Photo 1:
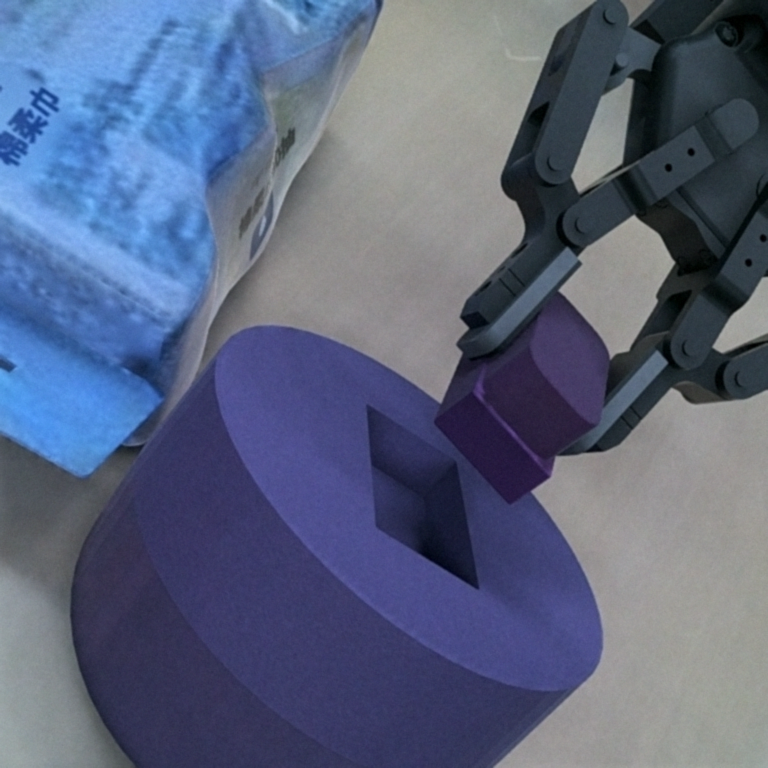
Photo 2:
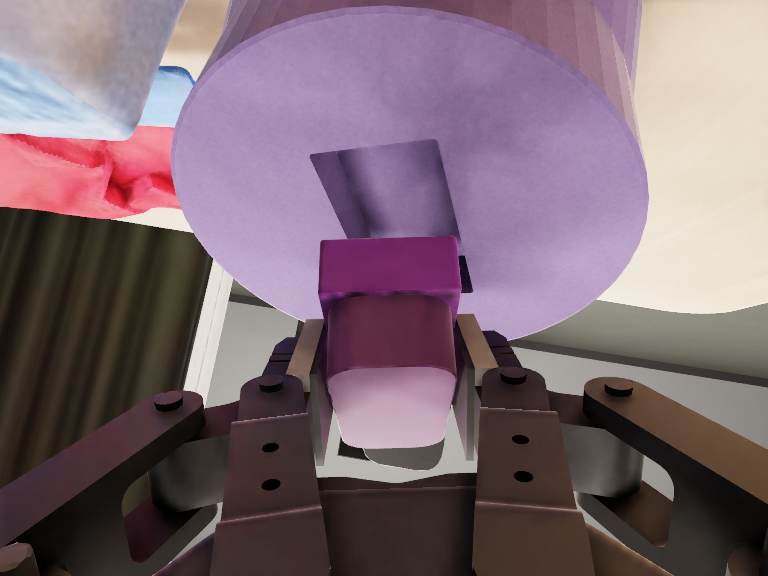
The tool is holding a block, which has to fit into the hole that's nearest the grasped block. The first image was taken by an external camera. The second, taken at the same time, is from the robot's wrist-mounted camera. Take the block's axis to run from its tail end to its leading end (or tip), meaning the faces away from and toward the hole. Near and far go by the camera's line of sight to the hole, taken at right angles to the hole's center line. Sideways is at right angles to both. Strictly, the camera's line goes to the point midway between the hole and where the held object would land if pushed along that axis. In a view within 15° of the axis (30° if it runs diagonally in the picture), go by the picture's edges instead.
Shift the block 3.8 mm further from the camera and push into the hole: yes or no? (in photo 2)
No. Swing the block's tail end 10° to the left and 5° nearer to the camera, pivoting on its leading end. Turn it 14° anticlockwise, as seen from its tail end. Then make that move, and push it straight in.
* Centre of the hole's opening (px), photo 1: (419, 491)
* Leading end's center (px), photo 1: (487, 416)
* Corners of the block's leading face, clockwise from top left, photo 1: (468, 336), (535, 410), (509, 507), (431, 422)
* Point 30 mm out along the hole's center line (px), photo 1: (484, 419)
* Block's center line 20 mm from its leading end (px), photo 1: (540, 376)
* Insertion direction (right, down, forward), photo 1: [-0.61, 0.71, 0.36]
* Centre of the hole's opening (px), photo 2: (399, 230)
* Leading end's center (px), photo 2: (389, 302)
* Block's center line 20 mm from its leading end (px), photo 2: (391, 370)
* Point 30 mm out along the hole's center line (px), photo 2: (386, 309)
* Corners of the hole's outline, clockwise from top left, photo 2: (308, 153), (436, 138), (473, 292), (373, 297)
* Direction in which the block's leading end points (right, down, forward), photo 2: [-0.02, -0.86, 0.51]
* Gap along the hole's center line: 30.2 mm
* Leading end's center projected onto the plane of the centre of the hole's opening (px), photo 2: (402, 222)
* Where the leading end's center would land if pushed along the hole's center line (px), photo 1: (422, 487)
